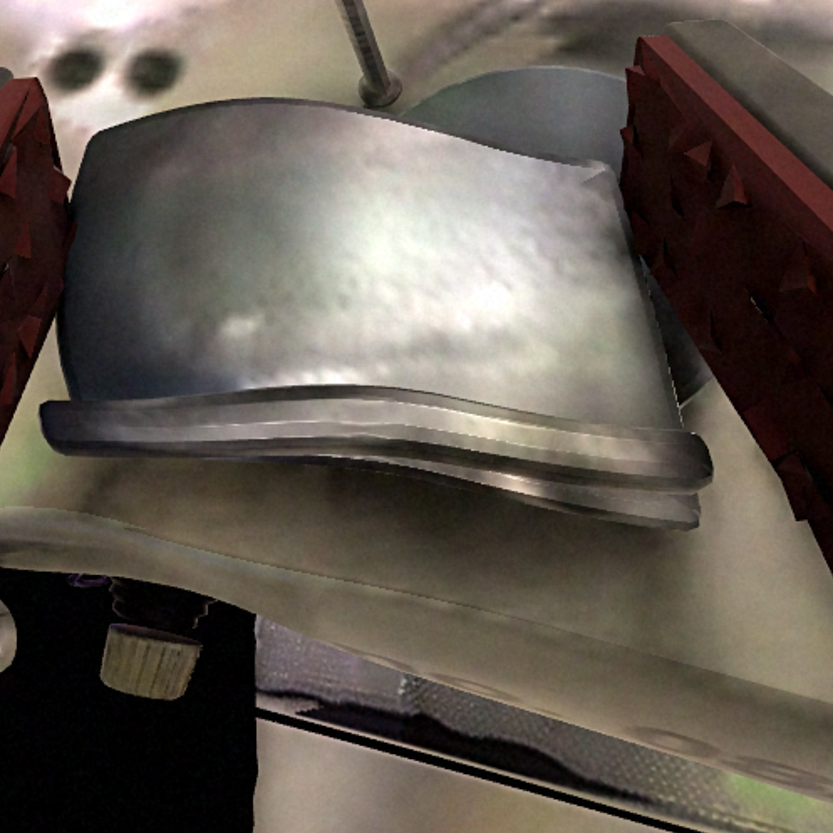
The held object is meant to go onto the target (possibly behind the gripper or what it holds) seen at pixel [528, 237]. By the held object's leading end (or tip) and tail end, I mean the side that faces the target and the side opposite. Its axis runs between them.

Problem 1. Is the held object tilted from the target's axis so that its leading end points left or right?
left
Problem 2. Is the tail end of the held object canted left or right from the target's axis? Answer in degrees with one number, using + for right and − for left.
12.5
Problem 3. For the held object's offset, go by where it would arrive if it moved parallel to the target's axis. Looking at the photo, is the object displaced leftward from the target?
Yes
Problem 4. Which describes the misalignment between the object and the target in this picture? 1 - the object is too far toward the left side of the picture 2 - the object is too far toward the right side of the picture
1
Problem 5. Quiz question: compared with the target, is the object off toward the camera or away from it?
Toward it
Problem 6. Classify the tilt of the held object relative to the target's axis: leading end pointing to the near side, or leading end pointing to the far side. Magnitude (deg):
near side, 1.8°
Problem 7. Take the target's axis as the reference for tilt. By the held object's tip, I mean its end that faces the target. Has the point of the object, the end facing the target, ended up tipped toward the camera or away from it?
Toward the camera
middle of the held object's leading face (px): (363, 282)
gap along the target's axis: 1.44 cm
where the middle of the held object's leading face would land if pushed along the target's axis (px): (394, 324)
